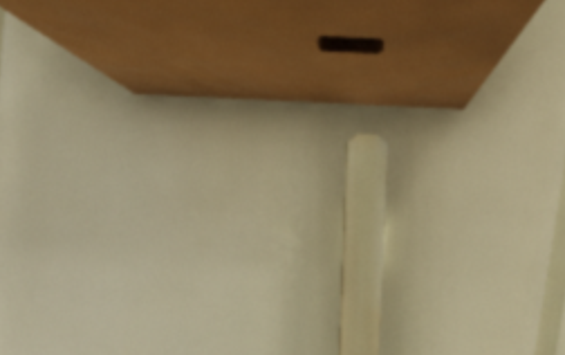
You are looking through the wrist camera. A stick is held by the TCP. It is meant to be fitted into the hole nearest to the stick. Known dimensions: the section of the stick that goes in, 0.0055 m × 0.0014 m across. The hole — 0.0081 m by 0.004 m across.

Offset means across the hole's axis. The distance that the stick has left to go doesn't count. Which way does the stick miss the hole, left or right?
right

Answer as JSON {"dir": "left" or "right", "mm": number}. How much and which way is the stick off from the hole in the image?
{"dir": "right", "mm": 3}

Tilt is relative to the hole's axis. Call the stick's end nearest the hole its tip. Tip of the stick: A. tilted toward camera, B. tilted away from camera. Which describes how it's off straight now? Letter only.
A
